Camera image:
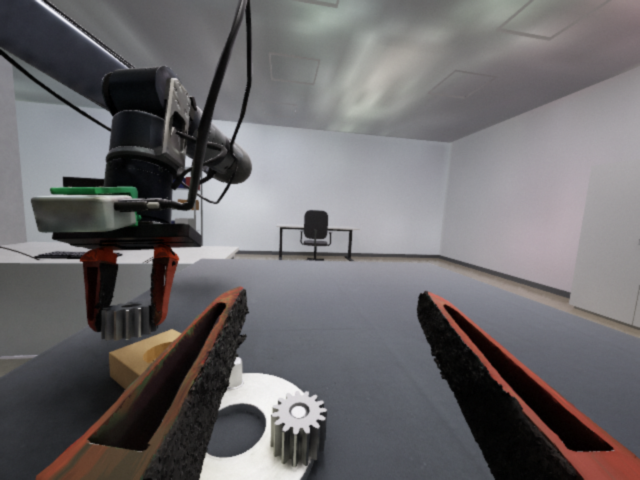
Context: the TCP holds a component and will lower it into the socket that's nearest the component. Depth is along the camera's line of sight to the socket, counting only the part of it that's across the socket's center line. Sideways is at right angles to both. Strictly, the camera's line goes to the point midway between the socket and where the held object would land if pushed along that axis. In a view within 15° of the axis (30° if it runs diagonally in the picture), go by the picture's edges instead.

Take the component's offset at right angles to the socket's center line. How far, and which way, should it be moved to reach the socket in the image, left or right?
29 mm right
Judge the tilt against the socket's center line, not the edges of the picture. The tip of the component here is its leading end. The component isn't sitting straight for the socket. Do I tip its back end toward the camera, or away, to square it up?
Toward
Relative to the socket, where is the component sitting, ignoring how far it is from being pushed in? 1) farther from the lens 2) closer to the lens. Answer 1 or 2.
2
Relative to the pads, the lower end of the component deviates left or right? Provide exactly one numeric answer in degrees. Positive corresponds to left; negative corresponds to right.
0.9
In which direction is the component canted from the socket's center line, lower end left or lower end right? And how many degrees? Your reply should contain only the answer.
left, 1.7 degrees
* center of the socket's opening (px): (167, 351)
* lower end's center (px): (131, 332)
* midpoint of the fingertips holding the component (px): (130, 328)
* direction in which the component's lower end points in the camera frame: [0.02, 1.00, -0.03]
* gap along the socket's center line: 38 mm
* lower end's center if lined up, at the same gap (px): (166, 318)
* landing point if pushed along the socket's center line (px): (132, 370)
